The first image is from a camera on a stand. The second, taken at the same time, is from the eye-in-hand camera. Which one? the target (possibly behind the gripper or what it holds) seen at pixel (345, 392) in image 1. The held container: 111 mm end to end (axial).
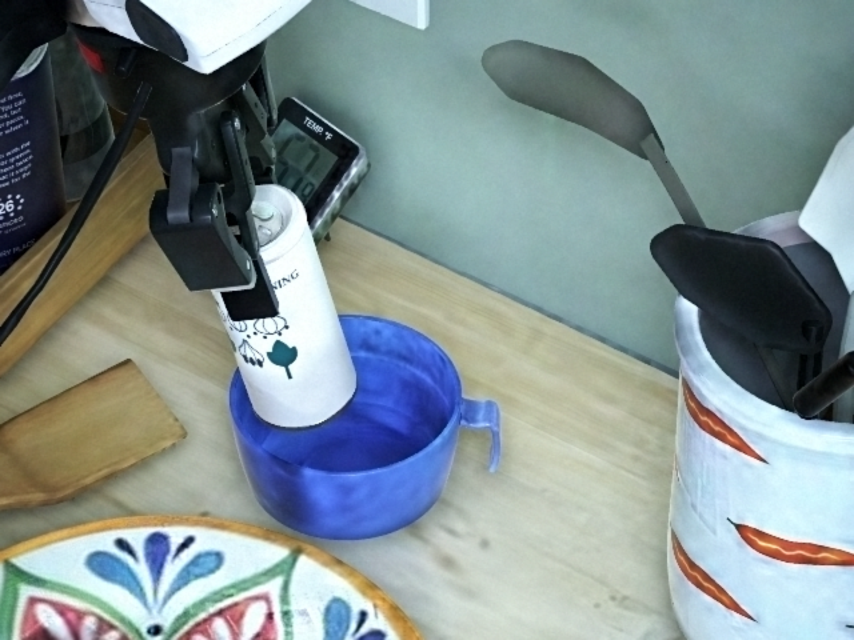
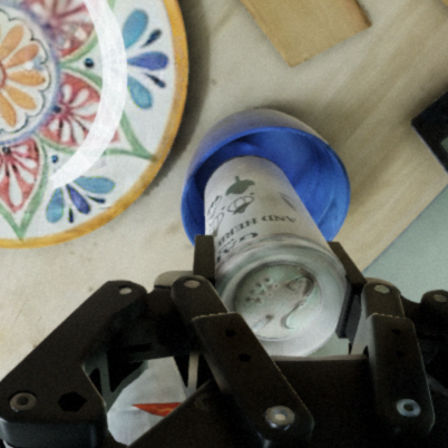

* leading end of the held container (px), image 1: (304, 391)
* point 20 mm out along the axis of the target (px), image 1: (344, 361)
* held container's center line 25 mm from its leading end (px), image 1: (292, 354)
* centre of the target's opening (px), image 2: (268, 208)
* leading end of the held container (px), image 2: (248, 197)
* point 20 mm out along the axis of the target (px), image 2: (274, 227)
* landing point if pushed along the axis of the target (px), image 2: (244, 184)
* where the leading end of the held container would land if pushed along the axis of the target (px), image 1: (306, 416)
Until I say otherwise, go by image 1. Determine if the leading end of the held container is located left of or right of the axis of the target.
left
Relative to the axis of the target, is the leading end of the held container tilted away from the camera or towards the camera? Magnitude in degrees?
2° away
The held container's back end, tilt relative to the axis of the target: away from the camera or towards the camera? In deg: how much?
2° towards
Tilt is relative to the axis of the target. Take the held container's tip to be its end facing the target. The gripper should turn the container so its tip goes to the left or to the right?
So the tip goes to the left.
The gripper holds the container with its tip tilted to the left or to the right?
The tip is tilted to the right.
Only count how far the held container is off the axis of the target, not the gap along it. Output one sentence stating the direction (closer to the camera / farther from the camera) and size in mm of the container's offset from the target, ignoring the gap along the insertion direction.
The container is 14.5 mm closer to the camera.
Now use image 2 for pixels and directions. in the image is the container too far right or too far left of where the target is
too far left
